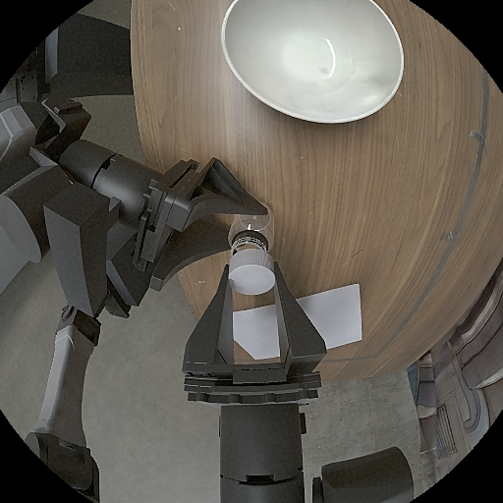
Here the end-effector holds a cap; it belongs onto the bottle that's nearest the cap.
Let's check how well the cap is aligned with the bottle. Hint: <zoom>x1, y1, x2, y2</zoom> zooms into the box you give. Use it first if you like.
<zoom>210, 200, 310, 300</zoom>
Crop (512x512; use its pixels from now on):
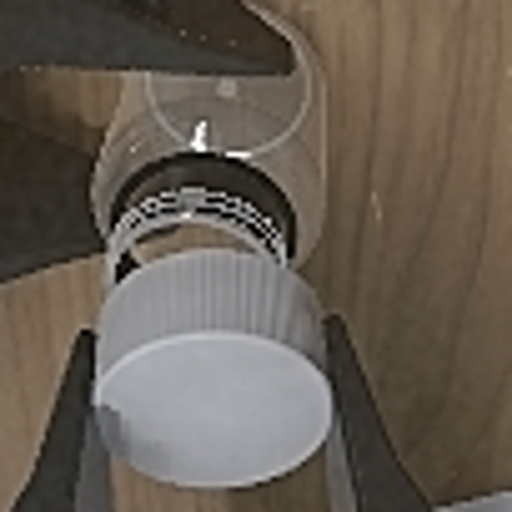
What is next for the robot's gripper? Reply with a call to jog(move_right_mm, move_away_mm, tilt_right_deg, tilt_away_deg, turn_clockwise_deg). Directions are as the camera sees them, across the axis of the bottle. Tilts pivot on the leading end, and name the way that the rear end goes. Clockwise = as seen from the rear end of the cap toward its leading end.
jog(-3.4, 6.8, -7, -5, 0)
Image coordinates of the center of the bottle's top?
(192, 291)
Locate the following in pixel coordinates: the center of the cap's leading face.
(207, 329)
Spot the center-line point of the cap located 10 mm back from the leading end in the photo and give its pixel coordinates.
(207, 376)
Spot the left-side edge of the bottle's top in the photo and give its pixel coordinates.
(101, 275)
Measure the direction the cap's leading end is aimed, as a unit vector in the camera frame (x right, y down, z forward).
[-0.01, -0.68, 0.74]
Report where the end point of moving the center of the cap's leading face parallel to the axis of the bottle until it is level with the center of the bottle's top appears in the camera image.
(217, 264)
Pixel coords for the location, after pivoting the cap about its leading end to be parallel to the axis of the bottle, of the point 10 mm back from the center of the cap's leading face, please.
(200, 371)
